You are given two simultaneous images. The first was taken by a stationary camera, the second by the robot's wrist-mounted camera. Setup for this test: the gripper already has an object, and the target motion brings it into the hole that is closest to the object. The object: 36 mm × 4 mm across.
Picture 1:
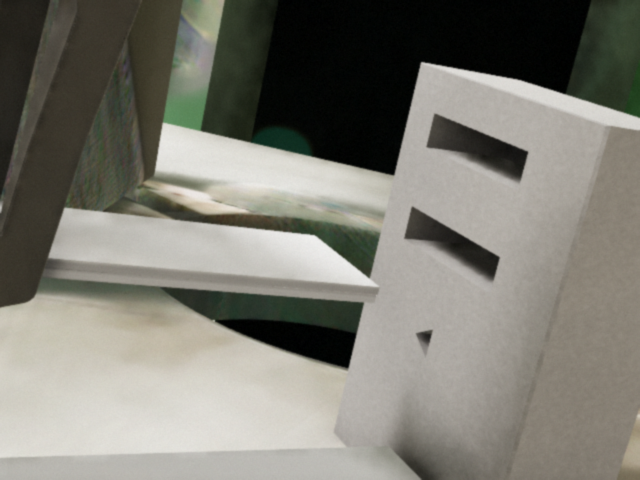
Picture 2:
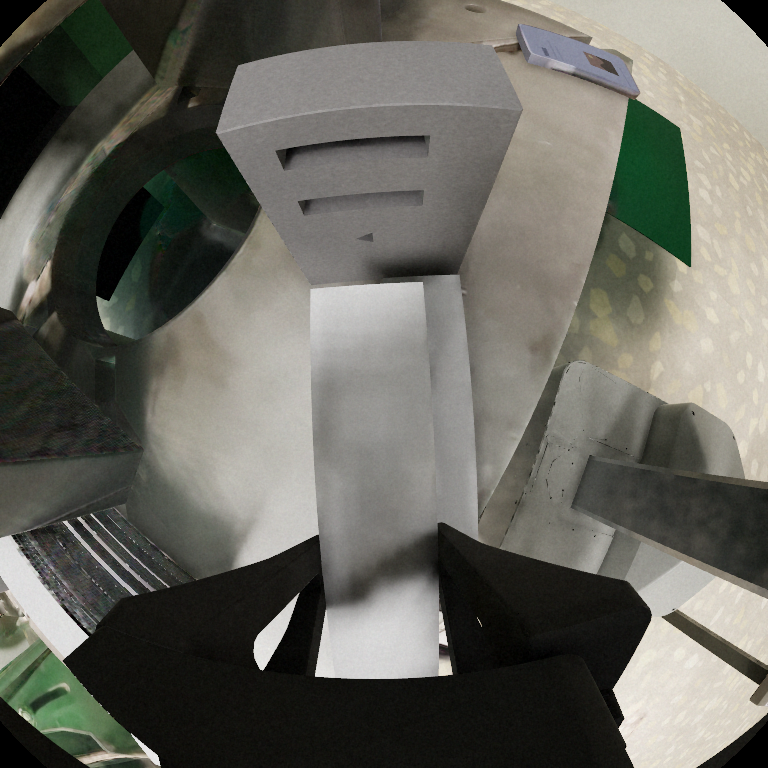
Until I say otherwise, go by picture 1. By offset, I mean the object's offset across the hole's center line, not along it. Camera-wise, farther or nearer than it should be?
Farther
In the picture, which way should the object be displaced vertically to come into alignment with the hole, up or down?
Up
